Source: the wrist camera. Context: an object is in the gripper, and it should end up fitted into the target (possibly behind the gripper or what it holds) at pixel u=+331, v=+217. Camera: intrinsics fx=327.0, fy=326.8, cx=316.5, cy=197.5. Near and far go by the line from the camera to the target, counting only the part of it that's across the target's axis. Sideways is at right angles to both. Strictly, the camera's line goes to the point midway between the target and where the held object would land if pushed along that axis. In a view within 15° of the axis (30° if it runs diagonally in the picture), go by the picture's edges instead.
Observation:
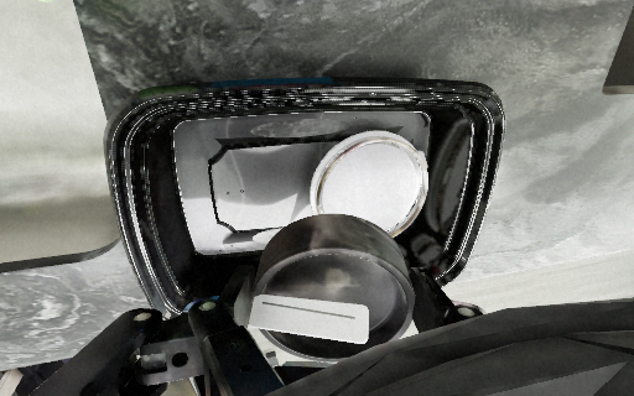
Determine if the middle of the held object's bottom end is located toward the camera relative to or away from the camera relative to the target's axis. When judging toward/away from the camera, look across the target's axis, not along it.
away

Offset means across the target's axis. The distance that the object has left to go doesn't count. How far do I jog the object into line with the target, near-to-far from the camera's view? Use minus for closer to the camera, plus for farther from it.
-9.7 mm

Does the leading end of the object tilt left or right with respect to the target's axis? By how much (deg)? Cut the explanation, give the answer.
right, 16°

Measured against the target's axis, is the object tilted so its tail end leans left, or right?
left

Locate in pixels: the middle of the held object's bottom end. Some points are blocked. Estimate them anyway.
(331, 273)

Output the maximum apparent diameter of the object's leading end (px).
145 px

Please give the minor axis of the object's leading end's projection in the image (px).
109 px

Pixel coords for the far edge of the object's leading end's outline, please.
(355, 318)

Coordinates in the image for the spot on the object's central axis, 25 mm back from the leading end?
(332, 311)

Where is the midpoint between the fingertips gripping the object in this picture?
(332, 278)

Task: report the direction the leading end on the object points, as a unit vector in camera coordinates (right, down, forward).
[0.02, -0.50, 0.87]

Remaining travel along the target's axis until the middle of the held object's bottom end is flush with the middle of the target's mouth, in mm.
31.6 mm

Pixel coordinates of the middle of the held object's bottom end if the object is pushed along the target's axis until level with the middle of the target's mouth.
(316, 240)

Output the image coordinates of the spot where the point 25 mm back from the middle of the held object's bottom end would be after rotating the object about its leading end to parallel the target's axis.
(347, 307)

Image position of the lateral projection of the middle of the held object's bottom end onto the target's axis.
(349, 247)
